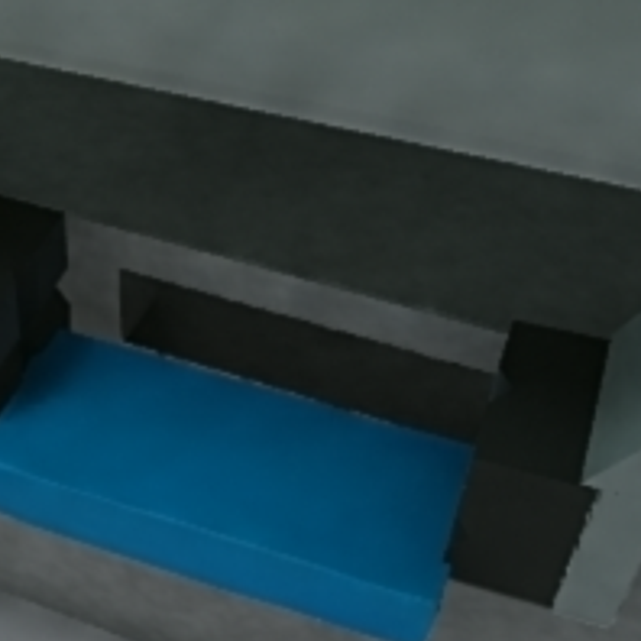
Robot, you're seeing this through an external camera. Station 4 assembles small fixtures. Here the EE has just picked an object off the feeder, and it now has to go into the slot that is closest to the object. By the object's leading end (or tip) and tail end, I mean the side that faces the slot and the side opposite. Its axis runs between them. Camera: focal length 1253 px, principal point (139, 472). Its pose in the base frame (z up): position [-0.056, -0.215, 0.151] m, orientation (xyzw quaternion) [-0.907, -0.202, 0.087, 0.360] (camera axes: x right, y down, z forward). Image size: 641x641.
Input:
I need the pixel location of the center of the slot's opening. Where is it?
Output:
(319, 363)
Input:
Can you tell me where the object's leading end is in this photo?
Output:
(257, 410)
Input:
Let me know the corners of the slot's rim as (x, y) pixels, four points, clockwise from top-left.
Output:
(118, 267), (553, 390), (530, 464), (120, 340)
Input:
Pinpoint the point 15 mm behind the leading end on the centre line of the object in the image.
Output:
(206, 515)
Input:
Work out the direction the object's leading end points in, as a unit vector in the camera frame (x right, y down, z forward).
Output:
[0.37, -0.66, 0.65]
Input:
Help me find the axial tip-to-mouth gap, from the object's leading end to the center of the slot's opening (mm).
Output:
12.9 mm
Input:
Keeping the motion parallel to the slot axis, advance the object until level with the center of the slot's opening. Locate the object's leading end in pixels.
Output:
(303, 332)
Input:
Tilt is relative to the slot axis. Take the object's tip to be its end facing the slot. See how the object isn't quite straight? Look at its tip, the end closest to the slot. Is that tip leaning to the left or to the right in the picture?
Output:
Left
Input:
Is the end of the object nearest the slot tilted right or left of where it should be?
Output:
left
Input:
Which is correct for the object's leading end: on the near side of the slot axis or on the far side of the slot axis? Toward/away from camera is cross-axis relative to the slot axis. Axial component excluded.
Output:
near side
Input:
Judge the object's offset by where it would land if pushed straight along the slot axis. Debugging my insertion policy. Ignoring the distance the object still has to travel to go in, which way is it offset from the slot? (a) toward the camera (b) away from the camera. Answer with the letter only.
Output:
a
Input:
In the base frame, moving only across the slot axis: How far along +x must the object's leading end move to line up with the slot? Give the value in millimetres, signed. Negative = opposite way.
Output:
2.1
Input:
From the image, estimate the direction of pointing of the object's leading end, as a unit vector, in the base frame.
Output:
[-0.07, 1.00, -0.02]
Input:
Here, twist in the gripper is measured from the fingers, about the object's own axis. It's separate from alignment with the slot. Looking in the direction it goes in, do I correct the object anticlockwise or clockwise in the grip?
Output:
anticlockwise
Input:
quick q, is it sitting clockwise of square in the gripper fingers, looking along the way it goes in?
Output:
yes
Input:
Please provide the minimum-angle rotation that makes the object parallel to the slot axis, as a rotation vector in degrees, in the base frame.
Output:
[1, 0, -4]
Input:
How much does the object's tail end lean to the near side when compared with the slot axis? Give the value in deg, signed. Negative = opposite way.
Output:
2
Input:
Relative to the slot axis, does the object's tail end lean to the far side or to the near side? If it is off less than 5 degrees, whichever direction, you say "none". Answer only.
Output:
none
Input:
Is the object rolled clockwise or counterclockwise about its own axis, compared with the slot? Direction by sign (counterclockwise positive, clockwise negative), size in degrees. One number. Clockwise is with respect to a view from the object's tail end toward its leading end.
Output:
-2
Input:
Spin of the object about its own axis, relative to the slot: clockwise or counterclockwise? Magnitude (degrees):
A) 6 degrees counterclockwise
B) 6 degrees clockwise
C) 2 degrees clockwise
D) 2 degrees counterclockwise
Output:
C
